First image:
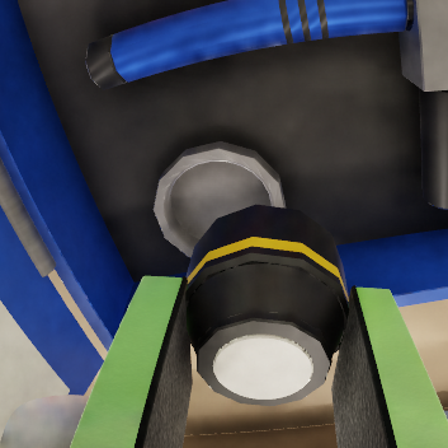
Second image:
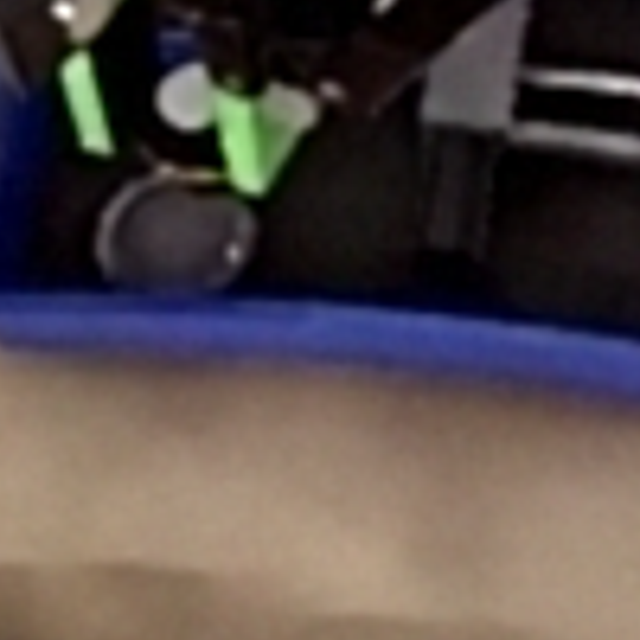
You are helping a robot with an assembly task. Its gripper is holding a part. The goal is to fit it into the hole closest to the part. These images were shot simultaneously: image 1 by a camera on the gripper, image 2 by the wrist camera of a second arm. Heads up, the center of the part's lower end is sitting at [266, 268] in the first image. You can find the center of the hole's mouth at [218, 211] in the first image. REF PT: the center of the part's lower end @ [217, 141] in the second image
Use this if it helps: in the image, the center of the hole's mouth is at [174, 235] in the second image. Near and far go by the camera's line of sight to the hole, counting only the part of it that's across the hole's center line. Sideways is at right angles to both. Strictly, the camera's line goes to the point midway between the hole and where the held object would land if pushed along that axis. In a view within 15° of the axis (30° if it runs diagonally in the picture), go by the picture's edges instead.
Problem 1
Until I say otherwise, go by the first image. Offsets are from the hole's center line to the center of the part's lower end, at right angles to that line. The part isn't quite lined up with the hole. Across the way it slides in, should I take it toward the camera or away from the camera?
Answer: away
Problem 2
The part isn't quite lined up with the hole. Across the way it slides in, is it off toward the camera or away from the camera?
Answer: toward
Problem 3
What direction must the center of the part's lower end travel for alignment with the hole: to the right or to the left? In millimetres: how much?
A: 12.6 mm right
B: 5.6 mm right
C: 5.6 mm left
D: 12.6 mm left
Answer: D
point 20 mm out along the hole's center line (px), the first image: [210, 250]
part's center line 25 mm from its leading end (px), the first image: [263, 371]
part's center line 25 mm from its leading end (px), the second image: [194, 94]
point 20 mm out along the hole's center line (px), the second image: [158, 207]
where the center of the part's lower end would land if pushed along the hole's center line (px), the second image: [246, 209]
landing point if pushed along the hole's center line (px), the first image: [268, 174]
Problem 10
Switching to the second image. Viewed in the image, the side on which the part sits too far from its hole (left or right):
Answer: Right
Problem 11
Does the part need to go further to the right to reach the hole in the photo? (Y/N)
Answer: N
